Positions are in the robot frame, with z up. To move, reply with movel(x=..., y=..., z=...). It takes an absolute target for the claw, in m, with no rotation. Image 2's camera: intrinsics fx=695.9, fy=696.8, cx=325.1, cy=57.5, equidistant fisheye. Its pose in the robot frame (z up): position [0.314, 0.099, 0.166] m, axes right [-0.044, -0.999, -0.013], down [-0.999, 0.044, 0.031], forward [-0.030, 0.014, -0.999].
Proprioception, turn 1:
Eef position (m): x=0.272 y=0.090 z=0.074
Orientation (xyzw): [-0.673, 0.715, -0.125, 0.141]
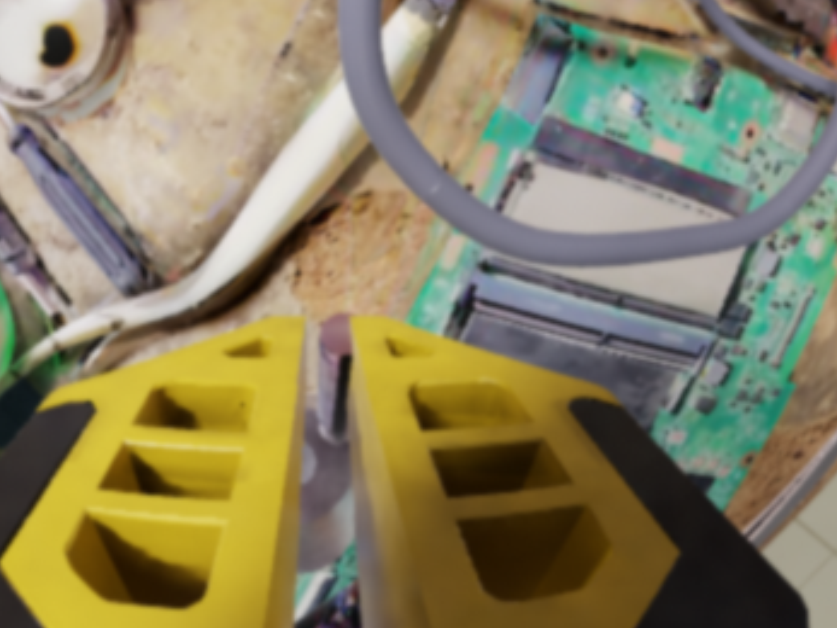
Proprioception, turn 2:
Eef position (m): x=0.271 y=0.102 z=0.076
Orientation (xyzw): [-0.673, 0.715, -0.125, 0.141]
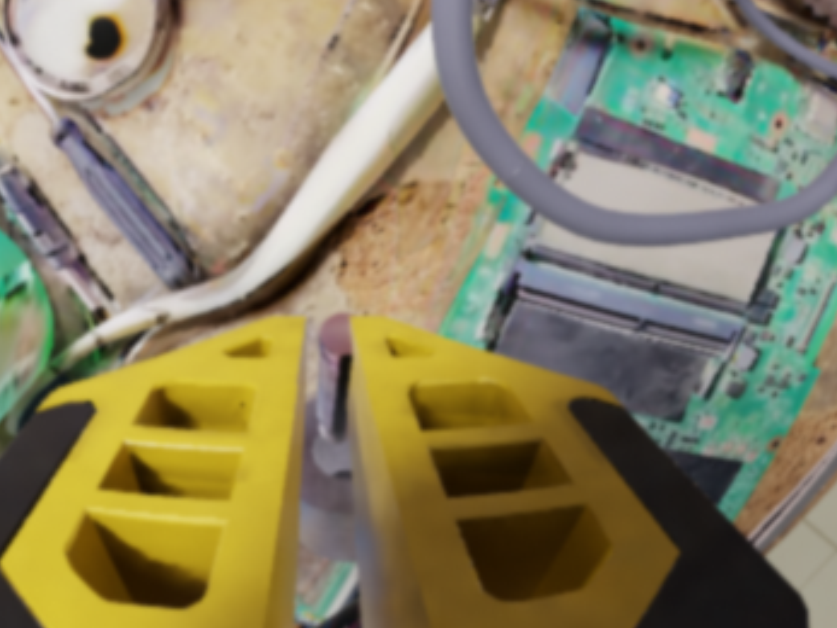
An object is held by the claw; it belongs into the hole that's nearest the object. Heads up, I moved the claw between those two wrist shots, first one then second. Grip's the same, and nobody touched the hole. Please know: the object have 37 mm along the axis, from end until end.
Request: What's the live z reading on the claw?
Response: 0.076 m
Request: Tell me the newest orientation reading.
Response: [-0.673, 0.715, -0.125, 0.141]
